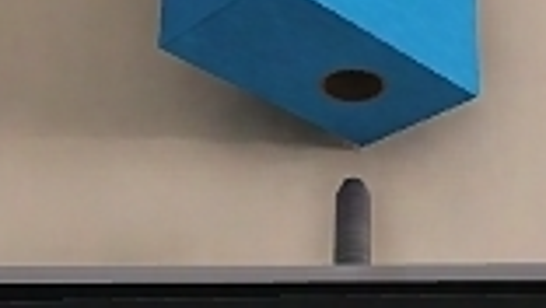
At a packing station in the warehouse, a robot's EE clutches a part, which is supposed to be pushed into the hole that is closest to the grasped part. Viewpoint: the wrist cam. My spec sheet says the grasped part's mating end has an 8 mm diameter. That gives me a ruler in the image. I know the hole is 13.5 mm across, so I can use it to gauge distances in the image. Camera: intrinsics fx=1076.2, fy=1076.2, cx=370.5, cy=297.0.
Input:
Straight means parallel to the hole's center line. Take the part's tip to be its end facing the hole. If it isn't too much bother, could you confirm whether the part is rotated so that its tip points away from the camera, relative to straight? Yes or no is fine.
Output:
Yes
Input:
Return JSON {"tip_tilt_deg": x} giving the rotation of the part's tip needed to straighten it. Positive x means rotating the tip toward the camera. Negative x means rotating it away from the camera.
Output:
{"tip_tilt_deg": 13.4}
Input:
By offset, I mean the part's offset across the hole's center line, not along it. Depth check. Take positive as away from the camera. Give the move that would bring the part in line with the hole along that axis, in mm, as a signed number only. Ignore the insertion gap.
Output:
-2.8
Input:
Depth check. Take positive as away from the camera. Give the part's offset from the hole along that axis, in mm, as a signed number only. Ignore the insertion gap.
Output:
+2.8
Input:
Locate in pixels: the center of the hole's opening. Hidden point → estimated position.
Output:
(352, 86)
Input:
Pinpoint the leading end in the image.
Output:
(353, 183)
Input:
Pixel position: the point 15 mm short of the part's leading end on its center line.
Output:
(352, 238)
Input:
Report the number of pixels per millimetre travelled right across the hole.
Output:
4.4
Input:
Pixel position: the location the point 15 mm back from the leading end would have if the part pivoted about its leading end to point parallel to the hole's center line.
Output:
(352, 246)
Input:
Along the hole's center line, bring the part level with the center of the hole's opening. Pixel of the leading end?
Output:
(353, 92)
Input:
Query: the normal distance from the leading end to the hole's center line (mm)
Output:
2.9 mm
